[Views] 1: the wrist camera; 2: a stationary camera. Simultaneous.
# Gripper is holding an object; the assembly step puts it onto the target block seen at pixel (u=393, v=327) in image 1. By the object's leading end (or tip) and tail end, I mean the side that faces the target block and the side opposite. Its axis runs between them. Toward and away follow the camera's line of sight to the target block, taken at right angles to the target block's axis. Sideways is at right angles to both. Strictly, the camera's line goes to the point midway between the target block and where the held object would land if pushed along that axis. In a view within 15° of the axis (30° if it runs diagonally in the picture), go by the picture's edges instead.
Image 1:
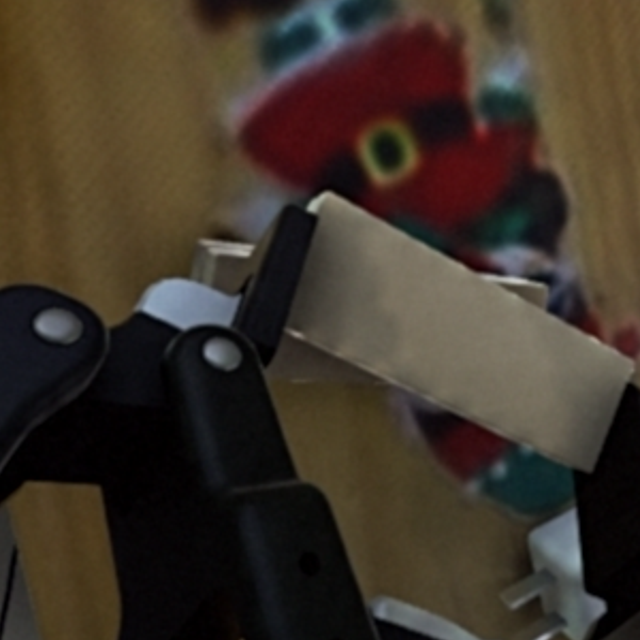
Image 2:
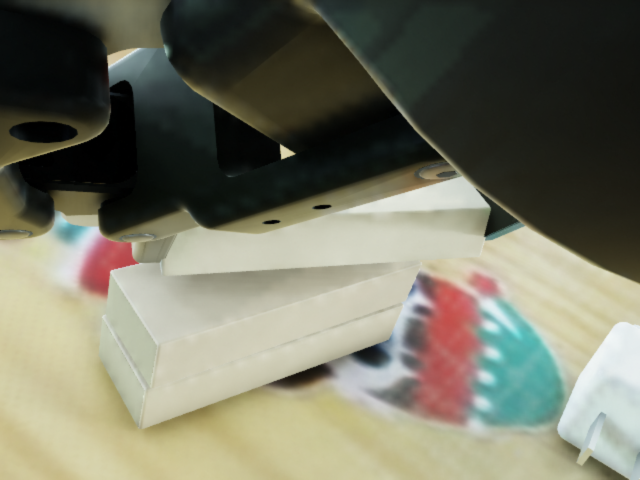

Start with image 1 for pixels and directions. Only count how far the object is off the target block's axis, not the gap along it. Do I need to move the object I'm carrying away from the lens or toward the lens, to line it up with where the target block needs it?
I need to move it toward the lens.

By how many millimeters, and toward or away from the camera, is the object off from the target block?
8 mm away from the camera.

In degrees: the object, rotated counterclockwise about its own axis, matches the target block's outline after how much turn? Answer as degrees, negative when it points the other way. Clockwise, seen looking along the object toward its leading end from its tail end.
22

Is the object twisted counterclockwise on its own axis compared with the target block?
no

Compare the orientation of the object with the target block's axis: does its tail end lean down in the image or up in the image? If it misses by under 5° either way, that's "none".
up

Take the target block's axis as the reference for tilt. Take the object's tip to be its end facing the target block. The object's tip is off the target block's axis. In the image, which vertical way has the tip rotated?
Down

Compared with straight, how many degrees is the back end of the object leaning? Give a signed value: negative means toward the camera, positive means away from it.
-6°
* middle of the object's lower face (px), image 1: (442, 338)
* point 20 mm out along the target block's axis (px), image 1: (428, 345)
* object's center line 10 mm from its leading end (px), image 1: (460, 339)
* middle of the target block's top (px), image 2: (280, 265)
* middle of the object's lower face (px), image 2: (317, 236)
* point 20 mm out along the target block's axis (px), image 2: (299, 199)
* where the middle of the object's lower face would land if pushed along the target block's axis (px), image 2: (309, 259)
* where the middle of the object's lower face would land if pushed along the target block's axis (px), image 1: (429, 331)

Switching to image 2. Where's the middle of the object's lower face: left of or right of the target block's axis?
right

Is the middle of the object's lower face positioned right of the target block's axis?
yes
